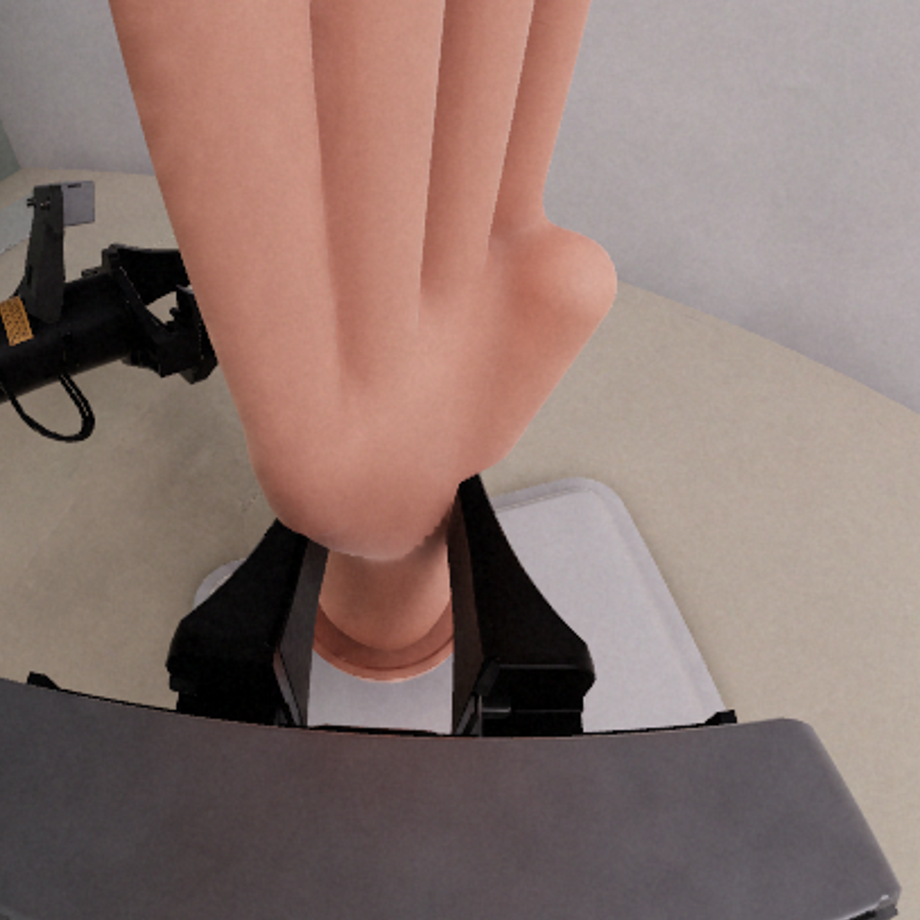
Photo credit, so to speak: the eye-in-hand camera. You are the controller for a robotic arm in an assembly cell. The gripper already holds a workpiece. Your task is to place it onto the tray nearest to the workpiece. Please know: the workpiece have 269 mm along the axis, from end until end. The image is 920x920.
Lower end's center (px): (385,596)
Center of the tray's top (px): (436,661)
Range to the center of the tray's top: 27.6 cm
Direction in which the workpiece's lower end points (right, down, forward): [-0.03, 0.41, 0.91]
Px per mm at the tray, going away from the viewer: 1.9
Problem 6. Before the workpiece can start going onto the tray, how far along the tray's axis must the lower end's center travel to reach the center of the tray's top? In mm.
Can't tell exactly from this far: about 26 to 54 mm. A closer look would help.
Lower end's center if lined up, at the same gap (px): (428,628)
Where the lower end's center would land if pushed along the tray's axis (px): (397,631)
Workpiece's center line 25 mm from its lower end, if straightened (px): (375,566)
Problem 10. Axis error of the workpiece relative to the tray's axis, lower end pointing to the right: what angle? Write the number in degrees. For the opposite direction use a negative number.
-4
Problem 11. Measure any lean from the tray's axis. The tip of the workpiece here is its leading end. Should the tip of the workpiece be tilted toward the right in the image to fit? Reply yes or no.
yes
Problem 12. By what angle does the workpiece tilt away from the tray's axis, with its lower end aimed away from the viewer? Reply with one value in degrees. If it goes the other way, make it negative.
+17
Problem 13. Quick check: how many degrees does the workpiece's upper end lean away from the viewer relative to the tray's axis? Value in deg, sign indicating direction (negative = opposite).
-17
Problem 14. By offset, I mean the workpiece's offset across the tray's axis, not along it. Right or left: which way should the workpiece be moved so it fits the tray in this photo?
right
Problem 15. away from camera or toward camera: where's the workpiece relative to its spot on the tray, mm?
away from camera, 20.7 mm
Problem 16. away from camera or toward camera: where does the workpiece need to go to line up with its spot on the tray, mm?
toward camera, 20.7 mm
